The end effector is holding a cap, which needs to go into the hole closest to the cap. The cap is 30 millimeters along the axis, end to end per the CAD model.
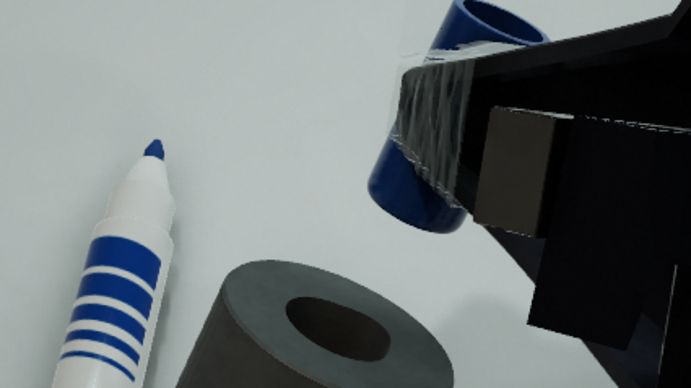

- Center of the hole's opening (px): (341, 328)
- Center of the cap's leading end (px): (415, 208)
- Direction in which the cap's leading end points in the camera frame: [-0.40, 0.84, 0.36]
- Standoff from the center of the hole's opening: 20 mm
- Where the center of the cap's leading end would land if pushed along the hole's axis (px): (359, 320)

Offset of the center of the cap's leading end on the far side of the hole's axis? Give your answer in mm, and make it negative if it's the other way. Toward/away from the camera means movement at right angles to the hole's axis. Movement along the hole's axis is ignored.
5

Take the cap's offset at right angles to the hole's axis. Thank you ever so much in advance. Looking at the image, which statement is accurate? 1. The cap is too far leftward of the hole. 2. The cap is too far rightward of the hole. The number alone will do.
2

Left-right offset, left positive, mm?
-2 mm
